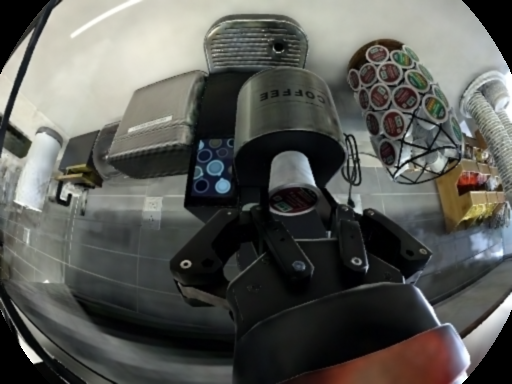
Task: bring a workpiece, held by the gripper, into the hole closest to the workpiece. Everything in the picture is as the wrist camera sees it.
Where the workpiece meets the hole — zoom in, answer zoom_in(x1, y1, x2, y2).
zoom_in(210, 80, 350, 220)
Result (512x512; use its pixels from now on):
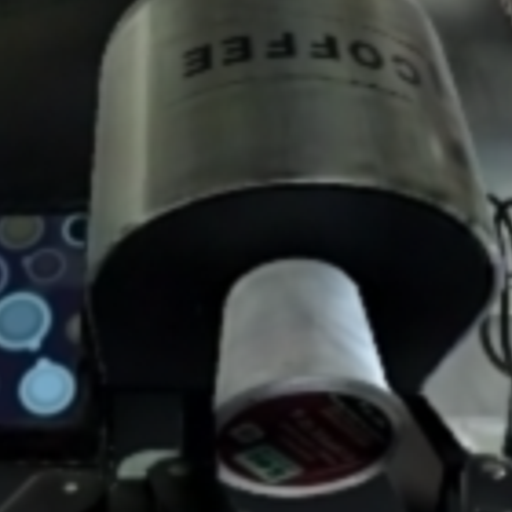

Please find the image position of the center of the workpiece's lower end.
[291, 303]

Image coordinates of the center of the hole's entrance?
[290, 309]

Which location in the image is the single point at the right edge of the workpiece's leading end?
[356, 297]

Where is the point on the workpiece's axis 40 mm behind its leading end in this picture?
[303, 426]

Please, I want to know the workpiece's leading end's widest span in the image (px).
130 px

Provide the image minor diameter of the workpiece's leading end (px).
89 px

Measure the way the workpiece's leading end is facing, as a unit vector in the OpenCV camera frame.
[0.04, -0.82, 0.58]

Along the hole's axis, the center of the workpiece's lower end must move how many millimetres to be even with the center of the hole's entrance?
7.8 mm

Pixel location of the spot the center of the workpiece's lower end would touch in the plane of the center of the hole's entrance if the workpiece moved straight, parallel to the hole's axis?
[289, 278]

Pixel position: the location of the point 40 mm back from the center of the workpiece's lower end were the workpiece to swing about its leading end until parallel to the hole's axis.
[300, 445]

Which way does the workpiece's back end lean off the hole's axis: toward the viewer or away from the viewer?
Toward

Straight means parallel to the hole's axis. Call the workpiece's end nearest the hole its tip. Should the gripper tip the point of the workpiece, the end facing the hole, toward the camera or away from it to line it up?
Toward the camera

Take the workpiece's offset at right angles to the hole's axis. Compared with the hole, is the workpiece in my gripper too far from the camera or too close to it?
It's too close to the camera.

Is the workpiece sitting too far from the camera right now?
No
